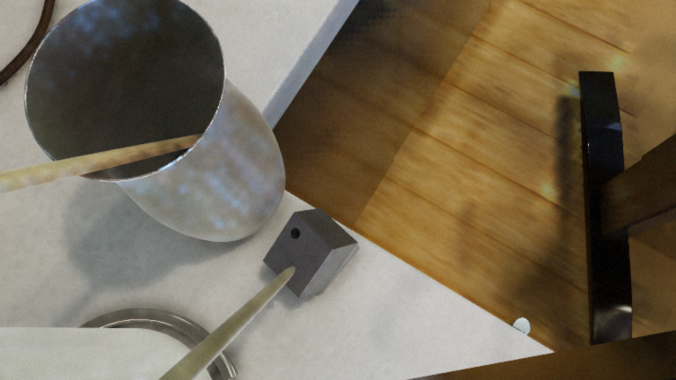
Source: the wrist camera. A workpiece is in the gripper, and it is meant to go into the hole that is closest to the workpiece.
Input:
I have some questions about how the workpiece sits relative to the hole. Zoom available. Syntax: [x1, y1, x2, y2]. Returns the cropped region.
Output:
[250, 200, 360, 310]
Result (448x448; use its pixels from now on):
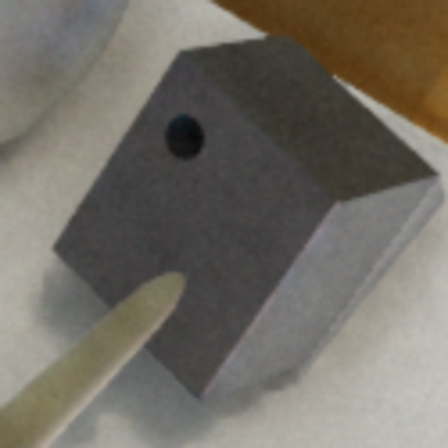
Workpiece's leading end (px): (176, 280)
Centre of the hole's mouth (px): (184, 137)
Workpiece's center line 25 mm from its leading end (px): (141, 314)
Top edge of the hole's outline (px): (179, 115)
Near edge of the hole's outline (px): (203, 132)
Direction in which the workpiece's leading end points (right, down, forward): [0.09, -0.03, 1.00]
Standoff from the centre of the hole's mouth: 13.4 mm
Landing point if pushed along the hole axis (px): (230, 264)
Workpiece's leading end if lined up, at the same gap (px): (129, 149)
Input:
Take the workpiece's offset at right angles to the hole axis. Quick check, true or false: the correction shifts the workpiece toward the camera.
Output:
False
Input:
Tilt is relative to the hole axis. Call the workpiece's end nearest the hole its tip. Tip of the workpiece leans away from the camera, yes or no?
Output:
Yes
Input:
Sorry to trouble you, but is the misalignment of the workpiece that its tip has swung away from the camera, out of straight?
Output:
Yes
